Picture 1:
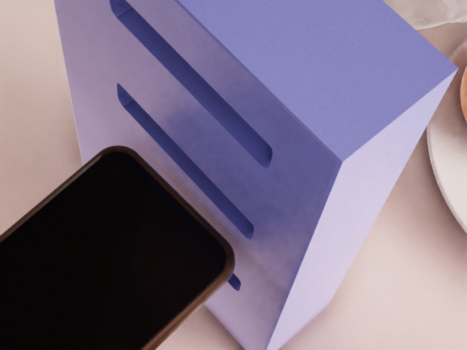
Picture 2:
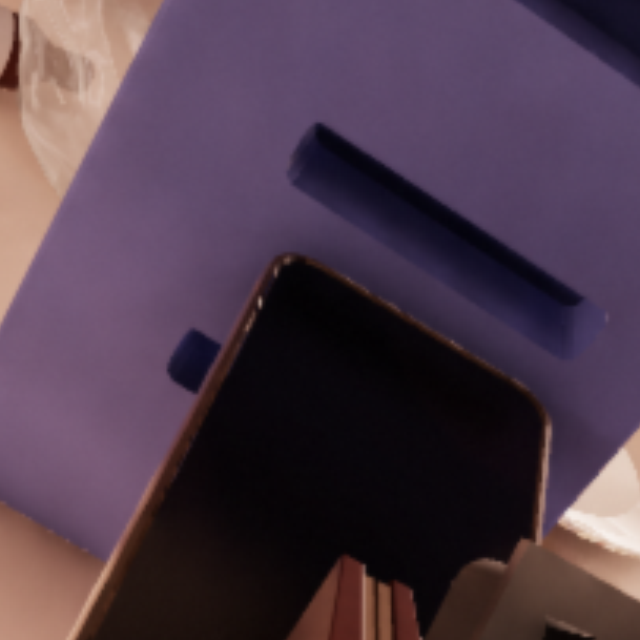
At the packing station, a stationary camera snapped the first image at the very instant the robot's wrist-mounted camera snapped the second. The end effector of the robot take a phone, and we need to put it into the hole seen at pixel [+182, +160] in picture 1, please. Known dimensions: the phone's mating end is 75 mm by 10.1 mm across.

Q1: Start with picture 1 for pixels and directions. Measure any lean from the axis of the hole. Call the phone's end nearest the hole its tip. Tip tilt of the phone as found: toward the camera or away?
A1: As found, the tip is tilted 4° toward the camera.
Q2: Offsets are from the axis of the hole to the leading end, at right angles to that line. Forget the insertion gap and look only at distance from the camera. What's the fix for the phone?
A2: Move it toward the camera.
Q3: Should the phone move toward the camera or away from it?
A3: toward
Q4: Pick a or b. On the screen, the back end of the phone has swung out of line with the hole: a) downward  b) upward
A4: a
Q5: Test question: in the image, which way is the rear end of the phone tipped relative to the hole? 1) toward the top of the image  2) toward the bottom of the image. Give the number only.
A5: 2
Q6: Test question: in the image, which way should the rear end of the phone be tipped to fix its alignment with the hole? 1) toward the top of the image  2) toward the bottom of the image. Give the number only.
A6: 1
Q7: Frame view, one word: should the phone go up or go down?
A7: up
